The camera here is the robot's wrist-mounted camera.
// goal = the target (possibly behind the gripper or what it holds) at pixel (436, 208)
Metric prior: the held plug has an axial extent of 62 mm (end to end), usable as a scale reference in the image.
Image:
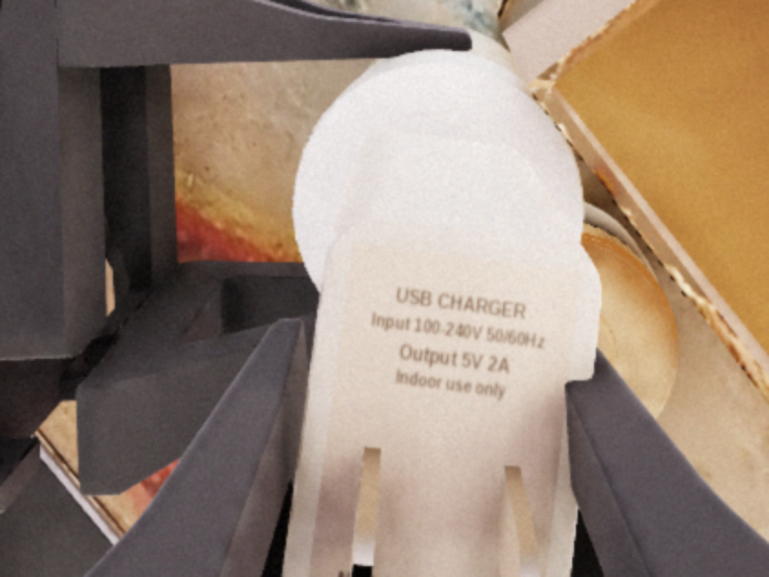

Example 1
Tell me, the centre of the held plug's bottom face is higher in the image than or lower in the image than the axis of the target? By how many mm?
lower, 2 mm

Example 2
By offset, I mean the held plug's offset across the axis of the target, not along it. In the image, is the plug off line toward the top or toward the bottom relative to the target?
Toward the bottom

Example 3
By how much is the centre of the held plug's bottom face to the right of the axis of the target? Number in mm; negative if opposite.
0

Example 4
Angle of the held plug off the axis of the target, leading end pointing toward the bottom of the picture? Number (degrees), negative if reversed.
0

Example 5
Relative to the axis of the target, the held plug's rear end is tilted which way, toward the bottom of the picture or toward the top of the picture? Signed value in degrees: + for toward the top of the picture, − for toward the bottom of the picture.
0

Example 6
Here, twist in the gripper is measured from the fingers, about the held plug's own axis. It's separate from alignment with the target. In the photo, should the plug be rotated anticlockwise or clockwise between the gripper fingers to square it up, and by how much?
It should be rotated 9° anticlockwise between the fingers.

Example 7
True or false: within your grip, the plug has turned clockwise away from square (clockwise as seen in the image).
True
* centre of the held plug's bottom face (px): (430, 274)
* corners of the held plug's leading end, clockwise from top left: (358, 124), (536, 148), (503, 427), (321, 403)
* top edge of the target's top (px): (436, 61)
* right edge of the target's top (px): (583, 210)
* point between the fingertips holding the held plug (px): (422, 357)
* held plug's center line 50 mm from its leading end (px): (444, 458)

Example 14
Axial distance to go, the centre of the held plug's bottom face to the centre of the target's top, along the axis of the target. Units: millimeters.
Can't tell exactly from nearly end-on: roughly 19 to 36 mm. A side view would help.
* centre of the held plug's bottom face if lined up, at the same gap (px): (432, 258)
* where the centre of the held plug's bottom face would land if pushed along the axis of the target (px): (435, 222)
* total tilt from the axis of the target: 3°
